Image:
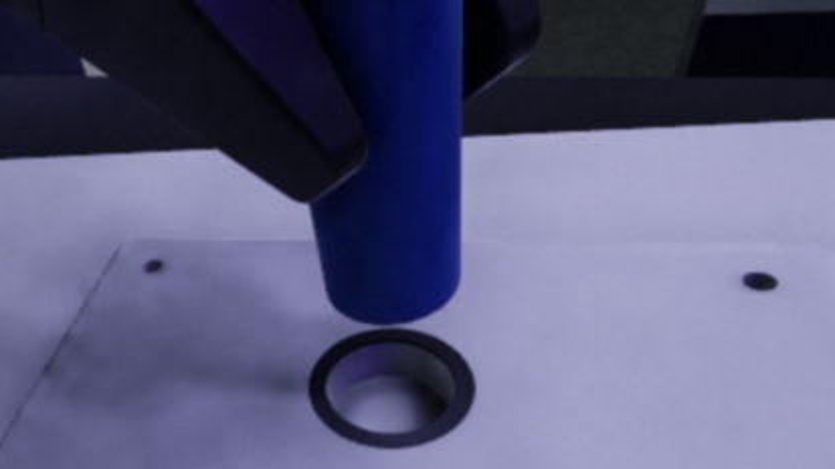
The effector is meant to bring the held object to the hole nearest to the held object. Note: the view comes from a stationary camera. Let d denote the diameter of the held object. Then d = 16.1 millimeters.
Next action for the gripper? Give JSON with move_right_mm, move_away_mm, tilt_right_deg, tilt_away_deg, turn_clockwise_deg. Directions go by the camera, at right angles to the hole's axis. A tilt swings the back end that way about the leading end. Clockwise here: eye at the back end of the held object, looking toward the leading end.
{"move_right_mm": -0.5, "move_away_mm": -3.7, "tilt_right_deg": 3, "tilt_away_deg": 2, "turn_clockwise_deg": 0}
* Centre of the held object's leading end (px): [391, 281]
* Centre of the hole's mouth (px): [388, 383]
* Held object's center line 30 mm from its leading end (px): [367, 44]
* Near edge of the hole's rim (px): [389, 433]
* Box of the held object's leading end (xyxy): [326, 239, 460, 328]
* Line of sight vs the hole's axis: 41.0°
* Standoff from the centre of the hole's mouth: 15.3 mm
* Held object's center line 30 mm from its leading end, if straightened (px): [387, 35]
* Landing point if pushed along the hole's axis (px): [392, 363]
